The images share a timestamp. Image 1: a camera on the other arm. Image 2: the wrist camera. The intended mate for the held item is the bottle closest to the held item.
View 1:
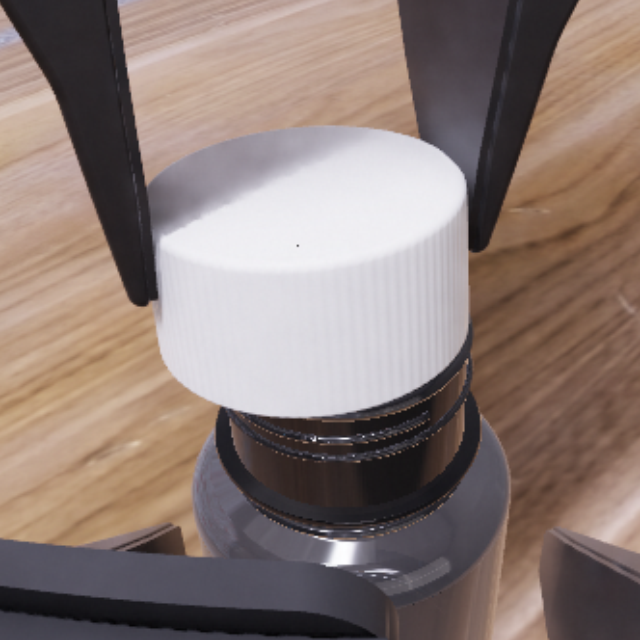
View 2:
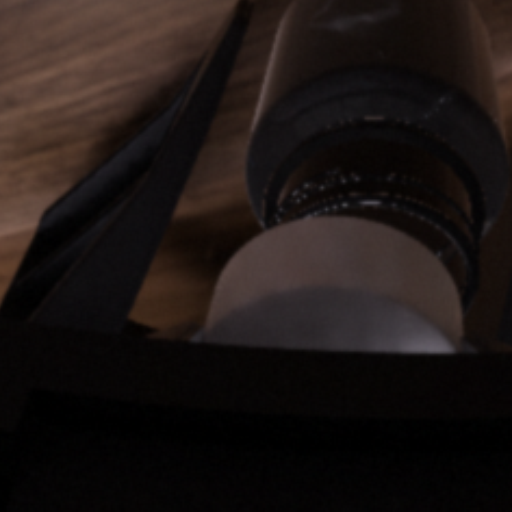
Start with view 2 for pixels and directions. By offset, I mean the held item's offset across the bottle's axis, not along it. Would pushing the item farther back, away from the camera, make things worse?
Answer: Yes

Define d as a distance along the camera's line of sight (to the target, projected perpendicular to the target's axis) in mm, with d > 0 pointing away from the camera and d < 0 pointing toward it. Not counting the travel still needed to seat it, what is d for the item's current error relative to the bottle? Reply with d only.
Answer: 3.9

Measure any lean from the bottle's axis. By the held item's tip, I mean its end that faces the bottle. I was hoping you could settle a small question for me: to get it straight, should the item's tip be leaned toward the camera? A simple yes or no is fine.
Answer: Yes

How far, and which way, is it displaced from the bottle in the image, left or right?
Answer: 4.7 mm left

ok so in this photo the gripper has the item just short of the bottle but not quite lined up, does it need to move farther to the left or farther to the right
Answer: farther to the right
